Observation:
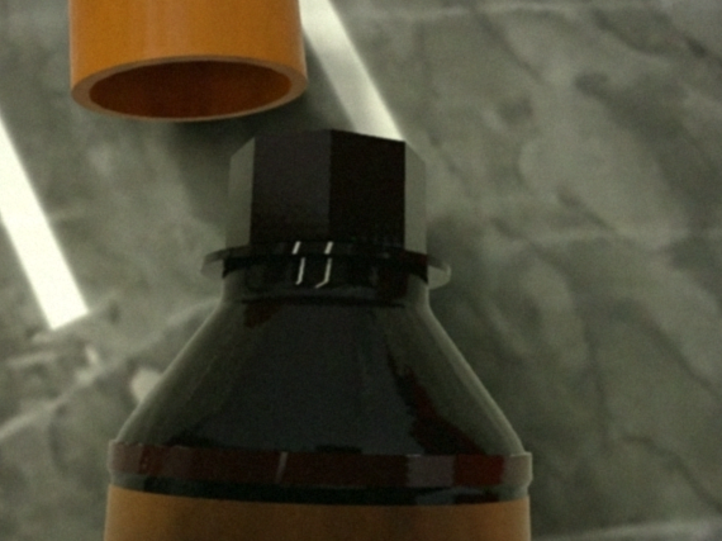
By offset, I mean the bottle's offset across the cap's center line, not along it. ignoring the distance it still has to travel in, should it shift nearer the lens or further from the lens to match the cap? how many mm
further from the lens, 3 mm
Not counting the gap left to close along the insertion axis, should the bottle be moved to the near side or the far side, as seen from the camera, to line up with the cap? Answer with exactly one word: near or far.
far
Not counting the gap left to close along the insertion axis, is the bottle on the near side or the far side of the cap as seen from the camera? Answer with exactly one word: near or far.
near
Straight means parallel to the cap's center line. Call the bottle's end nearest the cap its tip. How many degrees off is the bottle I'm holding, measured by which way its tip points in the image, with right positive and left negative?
7°
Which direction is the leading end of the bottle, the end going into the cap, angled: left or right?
right
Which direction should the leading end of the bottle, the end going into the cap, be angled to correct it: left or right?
left
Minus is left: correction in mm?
-16 mm
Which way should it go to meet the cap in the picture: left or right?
Left
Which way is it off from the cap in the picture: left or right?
Right
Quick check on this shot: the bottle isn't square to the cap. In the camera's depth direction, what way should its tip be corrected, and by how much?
Toward the camera, 6°
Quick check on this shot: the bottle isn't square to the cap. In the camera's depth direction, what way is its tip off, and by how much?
Away from the camera, 6°
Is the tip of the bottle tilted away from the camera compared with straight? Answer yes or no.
yes
